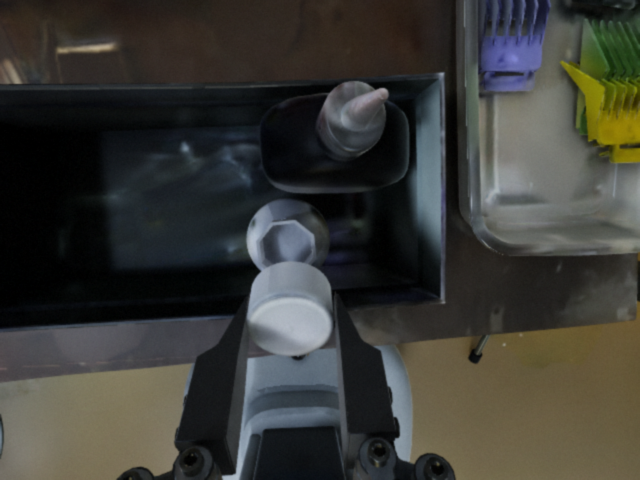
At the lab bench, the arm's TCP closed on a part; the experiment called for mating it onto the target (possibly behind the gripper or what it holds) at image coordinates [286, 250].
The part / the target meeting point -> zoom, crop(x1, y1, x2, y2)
crop(210, 190, 410, 390)
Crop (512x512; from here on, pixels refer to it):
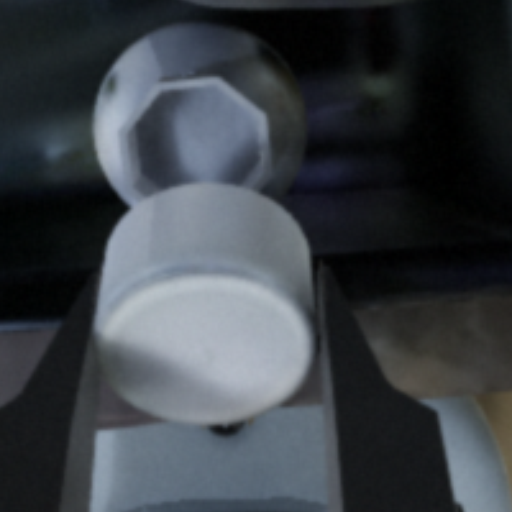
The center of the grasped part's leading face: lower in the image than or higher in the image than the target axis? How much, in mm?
lower, 14.6 mm
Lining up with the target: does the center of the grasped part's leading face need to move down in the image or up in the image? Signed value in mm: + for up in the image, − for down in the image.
14.6
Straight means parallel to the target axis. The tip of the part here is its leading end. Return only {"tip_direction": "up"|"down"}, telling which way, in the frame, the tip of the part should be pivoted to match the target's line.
{"tip_direction": "down"}
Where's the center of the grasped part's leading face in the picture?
[209, 263]
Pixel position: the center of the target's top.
[196, 154]
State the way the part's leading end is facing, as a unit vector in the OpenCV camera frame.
[-0.06, -0.56, 0.82]
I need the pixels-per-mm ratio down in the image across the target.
5.8
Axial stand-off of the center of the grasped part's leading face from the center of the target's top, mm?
Unclear when looking along the axis: probably 3 to 21 mm. A look from the side would settle it.
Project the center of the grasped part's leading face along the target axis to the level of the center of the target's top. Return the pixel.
[210, 237]
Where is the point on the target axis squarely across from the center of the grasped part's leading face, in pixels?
[193, 170]
